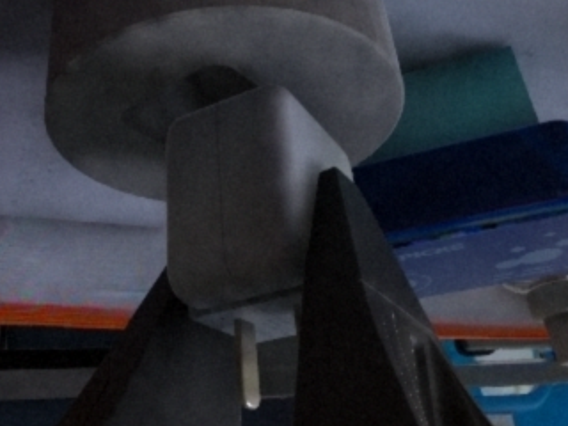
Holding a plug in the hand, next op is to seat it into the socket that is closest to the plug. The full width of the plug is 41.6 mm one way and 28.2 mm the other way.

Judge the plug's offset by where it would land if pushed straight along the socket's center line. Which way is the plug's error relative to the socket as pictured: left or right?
Right
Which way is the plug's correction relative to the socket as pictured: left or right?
Left
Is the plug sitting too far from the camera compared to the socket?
No
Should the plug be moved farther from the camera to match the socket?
Yes
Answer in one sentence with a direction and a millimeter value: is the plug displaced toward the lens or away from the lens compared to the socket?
It is displaced 2.8 mm toward the lens.
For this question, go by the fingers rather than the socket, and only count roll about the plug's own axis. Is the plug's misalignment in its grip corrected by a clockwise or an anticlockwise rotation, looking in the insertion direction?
Anticlockwise
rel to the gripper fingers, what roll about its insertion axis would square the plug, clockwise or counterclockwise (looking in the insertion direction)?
counterclockwise
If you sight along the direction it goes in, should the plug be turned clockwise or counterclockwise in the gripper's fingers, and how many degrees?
Counterclockwise, 8 degrees
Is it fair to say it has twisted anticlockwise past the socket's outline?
No
